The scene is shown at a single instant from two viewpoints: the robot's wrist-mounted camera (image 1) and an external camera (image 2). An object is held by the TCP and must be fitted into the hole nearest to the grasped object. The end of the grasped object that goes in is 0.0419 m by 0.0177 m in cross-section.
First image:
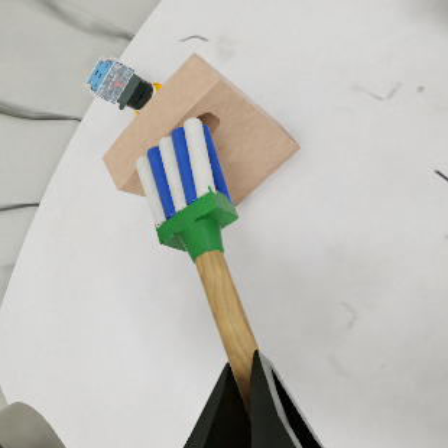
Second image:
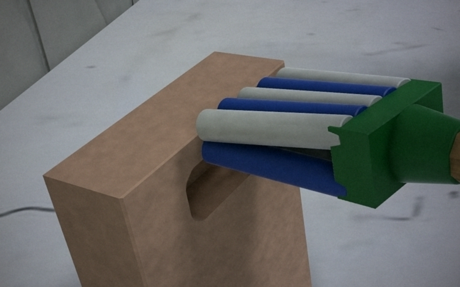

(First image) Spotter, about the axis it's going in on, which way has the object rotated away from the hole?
Clockwise
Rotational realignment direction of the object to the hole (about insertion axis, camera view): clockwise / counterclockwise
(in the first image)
counterclockwise
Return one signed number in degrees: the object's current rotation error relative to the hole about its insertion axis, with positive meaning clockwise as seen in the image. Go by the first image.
4
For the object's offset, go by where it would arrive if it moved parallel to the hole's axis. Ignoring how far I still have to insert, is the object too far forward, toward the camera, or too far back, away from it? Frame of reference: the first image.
It's too far forward.
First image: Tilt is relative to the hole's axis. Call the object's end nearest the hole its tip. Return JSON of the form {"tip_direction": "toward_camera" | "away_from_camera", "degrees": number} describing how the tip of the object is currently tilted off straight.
{"tip_direction": "away_from_camera", "degrees": 2}
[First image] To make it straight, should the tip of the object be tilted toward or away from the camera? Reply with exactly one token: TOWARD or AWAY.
TOWARD
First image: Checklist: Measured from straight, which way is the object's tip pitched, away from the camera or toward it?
The tip is pitched 2° away from the camera.
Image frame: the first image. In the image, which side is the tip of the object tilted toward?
Right
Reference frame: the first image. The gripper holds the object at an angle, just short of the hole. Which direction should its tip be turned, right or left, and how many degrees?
Left, 11 degrees
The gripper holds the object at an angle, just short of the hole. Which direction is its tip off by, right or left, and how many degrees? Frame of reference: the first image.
Right, 11 degrees
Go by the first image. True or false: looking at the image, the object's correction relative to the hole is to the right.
True
